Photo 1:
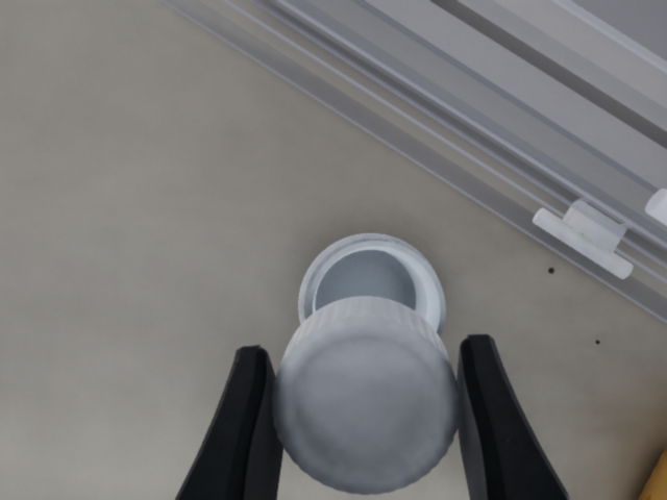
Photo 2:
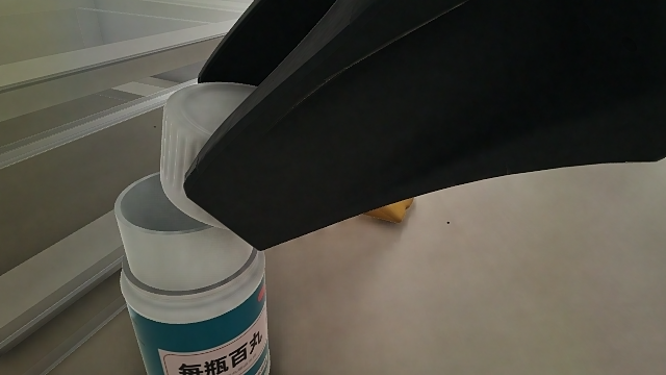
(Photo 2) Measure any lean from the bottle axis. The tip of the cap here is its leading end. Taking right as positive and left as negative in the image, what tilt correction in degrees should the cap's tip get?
11°
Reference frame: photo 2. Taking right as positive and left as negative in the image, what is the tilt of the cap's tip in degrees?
-11°
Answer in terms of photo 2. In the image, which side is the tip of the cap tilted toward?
Left
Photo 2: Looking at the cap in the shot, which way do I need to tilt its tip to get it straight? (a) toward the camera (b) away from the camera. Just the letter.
a
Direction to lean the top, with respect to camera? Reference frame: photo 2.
Away from the camera.
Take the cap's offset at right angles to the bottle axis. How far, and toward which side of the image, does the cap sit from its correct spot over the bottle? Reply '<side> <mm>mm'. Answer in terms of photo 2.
right 13.4mm
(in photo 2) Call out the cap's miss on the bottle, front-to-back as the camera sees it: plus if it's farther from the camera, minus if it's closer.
-4.7 mm
